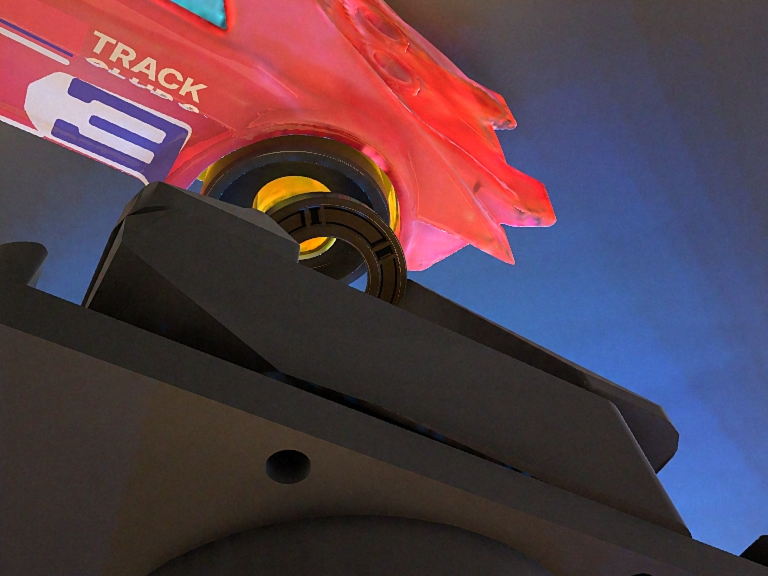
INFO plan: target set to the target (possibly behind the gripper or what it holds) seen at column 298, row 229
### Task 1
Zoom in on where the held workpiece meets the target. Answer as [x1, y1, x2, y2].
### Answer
[190, 150, 460, 420]
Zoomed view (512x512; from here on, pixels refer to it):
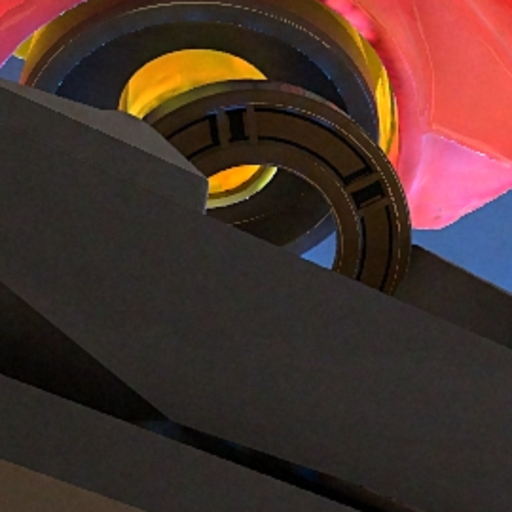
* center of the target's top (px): (204, 151)
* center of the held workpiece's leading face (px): (245, 230)
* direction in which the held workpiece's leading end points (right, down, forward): [-0.20, -0.31, 0.93]
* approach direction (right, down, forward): [-0.10, -0.69, 0.72]
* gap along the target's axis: 11.1 mm
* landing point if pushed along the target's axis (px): (242, 173)

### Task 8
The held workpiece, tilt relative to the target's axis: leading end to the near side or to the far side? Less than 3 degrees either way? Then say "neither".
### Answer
far side

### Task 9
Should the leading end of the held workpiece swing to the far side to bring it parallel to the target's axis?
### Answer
no

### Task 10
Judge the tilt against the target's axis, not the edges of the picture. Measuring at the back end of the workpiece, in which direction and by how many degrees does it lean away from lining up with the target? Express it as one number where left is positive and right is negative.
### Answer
-5°

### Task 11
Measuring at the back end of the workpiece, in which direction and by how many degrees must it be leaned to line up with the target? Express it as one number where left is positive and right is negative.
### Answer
+5°

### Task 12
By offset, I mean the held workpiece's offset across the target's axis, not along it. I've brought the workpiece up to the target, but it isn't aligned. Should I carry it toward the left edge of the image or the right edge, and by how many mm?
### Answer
The left edge, 4.8 mm

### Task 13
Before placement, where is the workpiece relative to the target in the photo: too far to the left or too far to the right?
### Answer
It's too far to the right.

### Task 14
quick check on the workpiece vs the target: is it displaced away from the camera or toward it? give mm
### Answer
away from the camera, 3.9 mm
